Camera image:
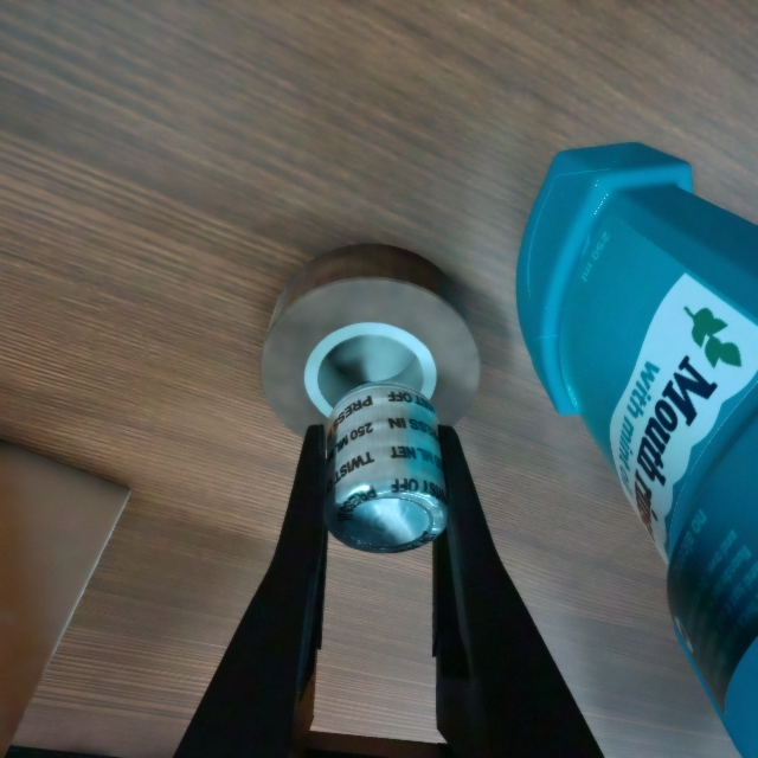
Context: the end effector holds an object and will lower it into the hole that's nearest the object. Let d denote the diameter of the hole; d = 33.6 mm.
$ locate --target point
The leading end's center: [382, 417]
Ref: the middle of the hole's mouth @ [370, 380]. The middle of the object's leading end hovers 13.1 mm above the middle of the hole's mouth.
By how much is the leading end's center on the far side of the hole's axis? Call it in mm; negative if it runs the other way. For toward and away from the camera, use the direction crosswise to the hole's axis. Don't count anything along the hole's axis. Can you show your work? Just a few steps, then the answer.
Leading end at [382, 417], hole at [370, 380]
Gap along the axis ≈ 13.1 mm
Pushed straight in, it lands at [381, 391]
Its miss has a component of 11.1 px further from the camera
Scale that way ≈ 2.48 px/mm
Offset = 11.1 / 2.48 = 4.5 mm
Final answer: +4.5
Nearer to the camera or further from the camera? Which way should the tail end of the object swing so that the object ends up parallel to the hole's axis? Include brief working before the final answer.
Leading end at [382, 417]
30 mm back along its center line: [386, 501]
If it were straight, that would be at [385, 495]
The difference has a component of 6.4 px further from the camera
At about 2.6 px/mm, that's 6.4 / 2.6 = 2.5 mm
Its tail end leans asin(2.5 / 30) = 5° that way, so its leading end points nearer to the camera
Final answer: nearer
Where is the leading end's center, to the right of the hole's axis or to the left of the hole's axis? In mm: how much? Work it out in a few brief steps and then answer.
Leading end at [382, 417], hole at [370, 380]
Gap along the axis ≈ 13.1 mm
Pushed straight in, it lands at [381, 391]
Its miss has a component of 11.0 px to the right
Scale that way ≈ 3.11 px/mm
Offset = 11.0 / 3.11 = 3.5 mm
Final answer: right, 3.5 mm
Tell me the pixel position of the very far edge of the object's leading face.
[383, 451]
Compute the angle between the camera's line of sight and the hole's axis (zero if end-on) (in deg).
36°
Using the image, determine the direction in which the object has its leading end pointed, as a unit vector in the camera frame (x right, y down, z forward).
[-0.02, -0.65, 0.76]
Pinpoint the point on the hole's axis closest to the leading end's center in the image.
[370, 406]
